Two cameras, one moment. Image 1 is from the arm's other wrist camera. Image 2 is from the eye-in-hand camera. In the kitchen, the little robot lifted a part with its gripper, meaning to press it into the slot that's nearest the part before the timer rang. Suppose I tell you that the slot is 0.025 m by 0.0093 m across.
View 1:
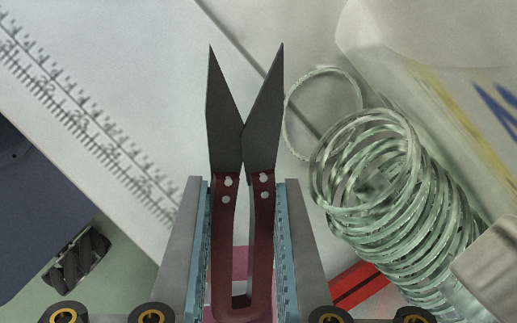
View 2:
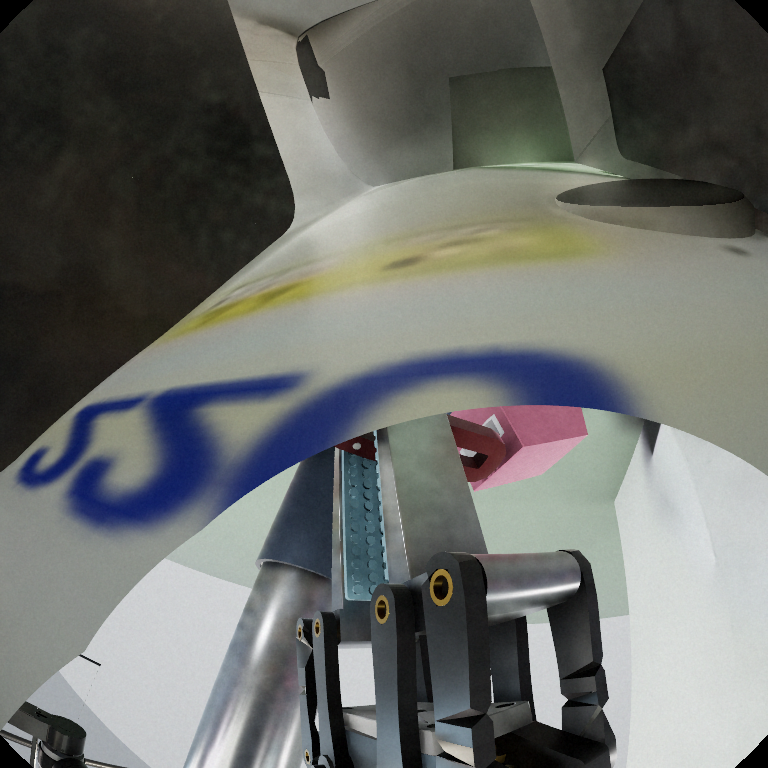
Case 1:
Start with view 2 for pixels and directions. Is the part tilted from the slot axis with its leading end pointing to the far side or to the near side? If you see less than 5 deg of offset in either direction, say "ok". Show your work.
Leading end at [495, 460]
10 mm back along its center line: [477, 455]
If it were straight, that would be at [477, 463]
The difference has a component of 0.6 px to the far side
At about 1.65 px/mm, that's 0.6 / 1.65 = 0.4 mm
Its back end leans asin(0.4 / 10) = 2° that way, so its leading end points to the near side
Answer: ok

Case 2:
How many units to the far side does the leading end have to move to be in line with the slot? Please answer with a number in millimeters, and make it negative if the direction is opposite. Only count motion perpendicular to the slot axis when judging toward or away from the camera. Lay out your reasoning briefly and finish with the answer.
View 2: leading end at [495, 460], slot at [480, 442]
View 1: leading end at [238, 316], slot at [224, 293]
Let g be the gap along the axis, d the offset away from view 2's camera, and s the offset downward in view 2
s ≈ 8.6 mm
In view 2 it looks -5.3 mm out along the axis: 0.73 g + 0.68 d - 0.02 s = -5.3
In view 1 it looks 3.6 mm across the axis (right is positive): -0.77 d - 0.64 s = 3.6
Solving: g = 4.0 mm, d = -11.8 mm
Answer: +11.8

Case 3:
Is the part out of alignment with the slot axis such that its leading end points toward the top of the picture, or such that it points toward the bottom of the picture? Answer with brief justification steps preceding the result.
Leading end at [495, 460]
10 mm back along its center line: [477, 455]
If it were straight, that would be at [477, 463]
The difference has a component of 7.7 px toward the top of the picture
At about 2.46 px/mm, that's 7.7 / 2.46 = 3.1 mm
Its back end leans asin(3.1 / 10) = 18° that way, so its leading end points toward the bottom of the picture
Answer: down

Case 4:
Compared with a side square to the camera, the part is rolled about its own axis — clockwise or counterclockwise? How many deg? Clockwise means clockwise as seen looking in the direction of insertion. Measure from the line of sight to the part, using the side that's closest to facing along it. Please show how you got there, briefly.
Across its leading end, its midline runs from [485, 472] to [505, 447]
Square to the camera, that would run from [490, 477] to [499, 443]
So it's rolled about 34° clockwise
Answer: 34 deg clockwise

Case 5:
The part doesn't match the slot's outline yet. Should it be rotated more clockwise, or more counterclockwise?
It should be rotated more clockwise.

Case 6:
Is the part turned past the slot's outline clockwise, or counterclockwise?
counterclockwise
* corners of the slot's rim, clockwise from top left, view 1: [195, 284], [253, 282], [253, 301], [194, 304]
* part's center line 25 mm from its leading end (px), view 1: [240, 268]
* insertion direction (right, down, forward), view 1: [0.06, 0.68, 0.73]
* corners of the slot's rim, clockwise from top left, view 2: [491, 418], [500, 435], [470, 465], [462, 449]
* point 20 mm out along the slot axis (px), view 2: [446, 447]
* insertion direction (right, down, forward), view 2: [0.88, 0.01, 0.47]
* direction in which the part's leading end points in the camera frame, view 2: [0.89, 0.30, 0.34]
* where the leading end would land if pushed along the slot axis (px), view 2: [501, 459]
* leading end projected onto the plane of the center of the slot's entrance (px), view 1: [239, 321]
